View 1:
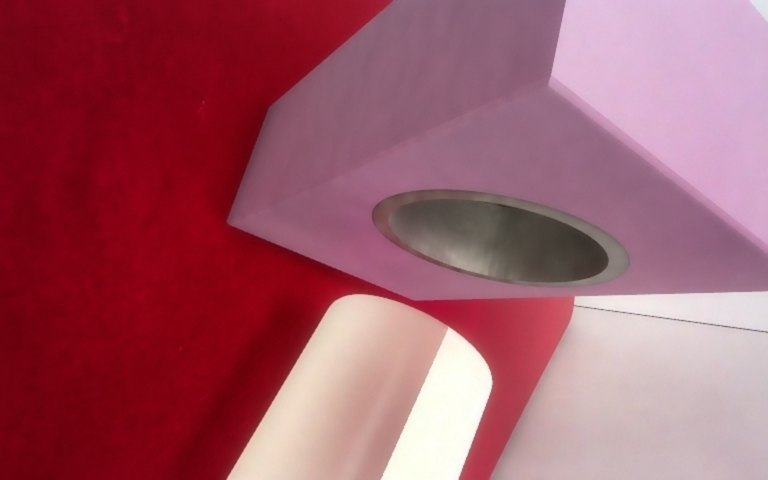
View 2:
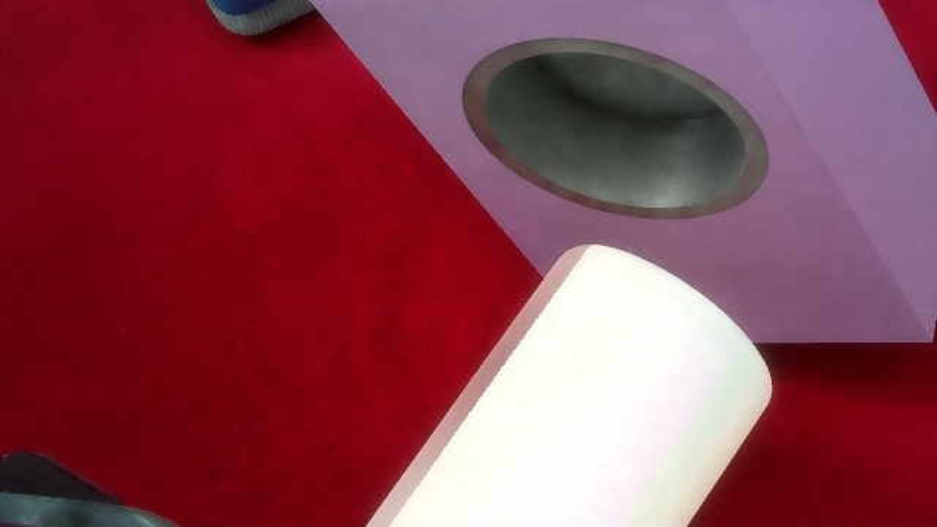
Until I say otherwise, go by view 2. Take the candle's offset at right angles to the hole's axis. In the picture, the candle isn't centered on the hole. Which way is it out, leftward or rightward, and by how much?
Rightward, 19.3 mm

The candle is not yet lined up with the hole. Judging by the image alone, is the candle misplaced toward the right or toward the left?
Toward the right

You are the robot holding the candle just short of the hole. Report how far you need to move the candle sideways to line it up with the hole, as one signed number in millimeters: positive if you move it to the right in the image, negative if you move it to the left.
-19.3 mm

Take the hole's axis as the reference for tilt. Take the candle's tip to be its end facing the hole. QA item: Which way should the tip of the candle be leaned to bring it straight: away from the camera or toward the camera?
The tip should be leaned 4.4° away from the camera.

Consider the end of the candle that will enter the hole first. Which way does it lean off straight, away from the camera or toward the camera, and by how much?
Toward the camera, 4.4°

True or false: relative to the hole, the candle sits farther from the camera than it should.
True

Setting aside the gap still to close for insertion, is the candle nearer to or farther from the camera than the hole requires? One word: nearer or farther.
farther

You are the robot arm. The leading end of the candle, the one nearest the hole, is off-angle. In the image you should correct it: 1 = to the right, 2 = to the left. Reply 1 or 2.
2

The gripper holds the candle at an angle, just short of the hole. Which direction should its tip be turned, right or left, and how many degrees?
Left, 18.8 degrees

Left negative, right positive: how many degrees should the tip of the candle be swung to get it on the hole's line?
-18.8°
